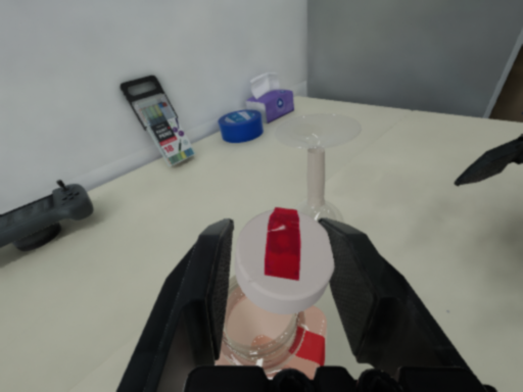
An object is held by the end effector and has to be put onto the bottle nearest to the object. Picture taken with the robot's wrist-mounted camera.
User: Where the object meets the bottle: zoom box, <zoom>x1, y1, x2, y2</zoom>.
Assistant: <zoom>180, 140, 400, 360</zoom>
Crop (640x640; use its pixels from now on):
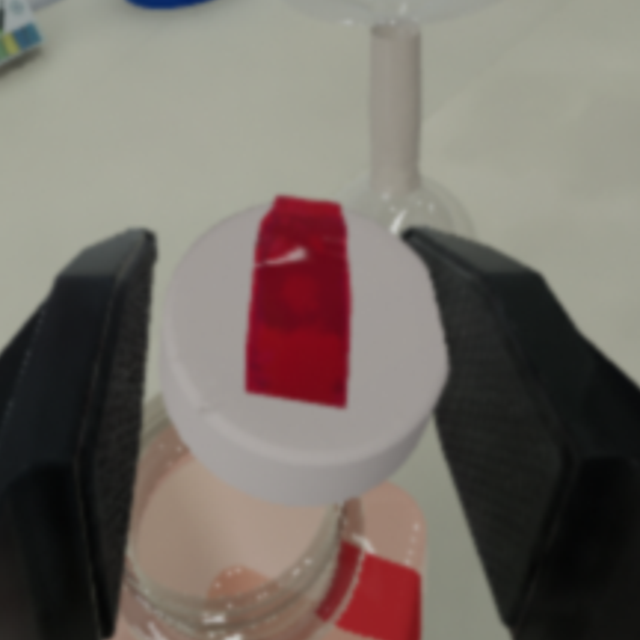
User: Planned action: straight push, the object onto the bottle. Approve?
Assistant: Not yet. Tilt the object's back end 7° left and 14° away from the camera, pivoting on its lower end. Move the object 15 mm left and 9 mm toward the camera. Then slide it straight on.
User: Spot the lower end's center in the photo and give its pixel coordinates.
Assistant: [296, 358]
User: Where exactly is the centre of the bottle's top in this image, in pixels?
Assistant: [218, 472]
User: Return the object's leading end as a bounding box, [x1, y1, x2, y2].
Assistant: [159, 244, 433, 506]
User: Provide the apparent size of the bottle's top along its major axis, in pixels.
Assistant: 253 px
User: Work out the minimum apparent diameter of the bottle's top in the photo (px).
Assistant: 230 px
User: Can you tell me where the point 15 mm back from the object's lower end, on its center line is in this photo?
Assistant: [307, 309]
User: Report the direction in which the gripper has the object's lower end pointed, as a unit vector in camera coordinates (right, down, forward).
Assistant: [-0.03, 0.64, 0.76]
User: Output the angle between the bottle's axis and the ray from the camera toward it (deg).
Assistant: 29°
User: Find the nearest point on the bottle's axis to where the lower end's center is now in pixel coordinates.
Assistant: [207, 434]
